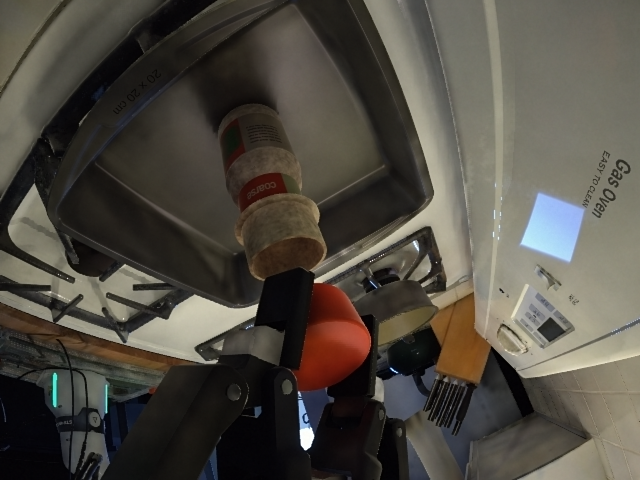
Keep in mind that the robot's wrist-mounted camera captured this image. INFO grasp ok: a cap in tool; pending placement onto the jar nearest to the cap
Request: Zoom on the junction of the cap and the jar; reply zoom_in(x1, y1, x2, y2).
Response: zoom_in(200, 190, 400, 390)
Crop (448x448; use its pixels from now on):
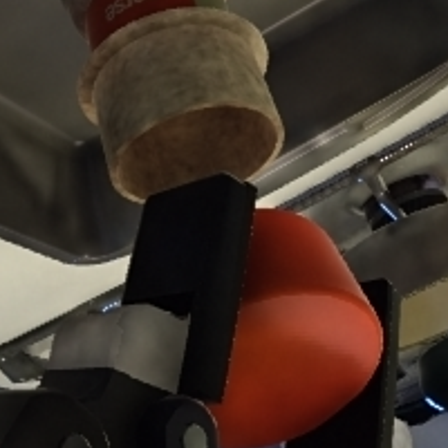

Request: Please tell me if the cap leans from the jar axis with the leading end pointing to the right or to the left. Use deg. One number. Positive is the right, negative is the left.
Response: -4

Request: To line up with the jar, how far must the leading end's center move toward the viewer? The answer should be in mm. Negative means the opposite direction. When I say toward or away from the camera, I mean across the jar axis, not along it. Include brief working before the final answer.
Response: Leading end at (235, 296), jar at (198, 159)
Gap along the axis ≈ 31.1 mm
Pushed straight on, it lands at (196, 165)
Its miss has a component of 5.4 px away from the viewer
Scale that way ≈ 2.41 px/mm
Offset = 5.4 / 2.41 = 2.2 mm
Answer: 2.2

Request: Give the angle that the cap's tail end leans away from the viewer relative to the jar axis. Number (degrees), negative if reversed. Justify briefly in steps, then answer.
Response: If it were straight, the cap would be seen about 70° from end-on
It's seen about 46° from end-on
Its tail end leans 70 - 46 = 24° toward the viewer, so its leading end points away from the viewer
Answer: -24

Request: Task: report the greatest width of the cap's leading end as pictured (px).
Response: 221 px

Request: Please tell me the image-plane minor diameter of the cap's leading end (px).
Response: 153 px

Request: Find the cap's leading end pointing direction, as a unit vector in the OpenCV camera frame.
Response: [-0.31, -0.48, 0.82]

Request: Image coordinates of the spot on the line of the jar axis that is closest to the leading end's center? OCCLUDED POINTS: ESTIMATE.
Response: (238, 290)
